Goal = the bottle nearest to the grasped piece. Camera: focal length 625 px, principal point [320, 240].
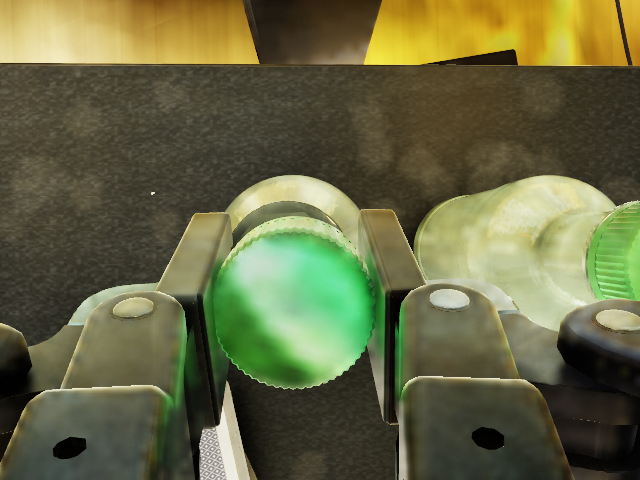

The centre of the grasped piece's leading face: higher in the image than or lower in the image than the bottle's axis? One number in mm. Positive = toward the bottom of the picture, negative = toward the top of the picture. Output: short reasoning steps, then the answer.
Leading end at [295, 288], bottle at [285, 267]
Gap along the axis ≈ 3.5 mm
Pushed straight on, it lands at [296, 287]
Its miss has a component of 20.2 px toward the bottom of the picture
Scale that way ≈ 5.44 px/mm
Offset = 20.2 / 5.44 = 3.7 mm
So: 3.7

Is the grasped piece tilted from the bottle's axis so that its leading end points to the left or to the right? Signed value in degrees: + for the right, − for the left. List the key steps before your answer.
Leading end at [295, 288]
10 mm back along its center line: [294, 302]
If it were straight, that would be at [294, 293]
The difference has a component of 0.3 px to the left
At about 6.16 px/mm, that's 0.3 / 6.16 = 0.0 mm
Its rear end leans asin(0.0 / 10) = 0° that way
So: 0

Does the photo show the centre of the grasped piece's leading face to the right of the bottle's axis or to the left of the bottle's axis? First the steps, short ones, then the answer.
Leading end at [295, 288], bottle at [285, 267]
Gap along the axis ≈ 3.5 mm
Pushed straight on, it lands at [296, 287]
Its miss has a component of 10.4 px to the right
Scale that way ≈ 5.45 px/mm
Offset = 10.4 / 5.45 = 1.9 mm
So: right

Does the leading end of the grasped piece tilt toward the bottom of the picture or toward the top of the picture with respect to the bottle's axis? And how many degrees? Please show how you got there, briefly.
Leading end at [295, 288]
10 mm back along its center line: [294, 302]
If it were straight, that would be at [294, 293]
The difference has a component of 8.9 px toward the bottom of the picture
At about 6.16 px/mm, that's 8.9 / 6.16 = 1.4 mm
Its rear end leans asin(1.4 / 10) = 8° that way, so its leading end points toward the top of the picture
So: 8 degrees up
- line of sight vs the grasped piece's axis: 13 degrees
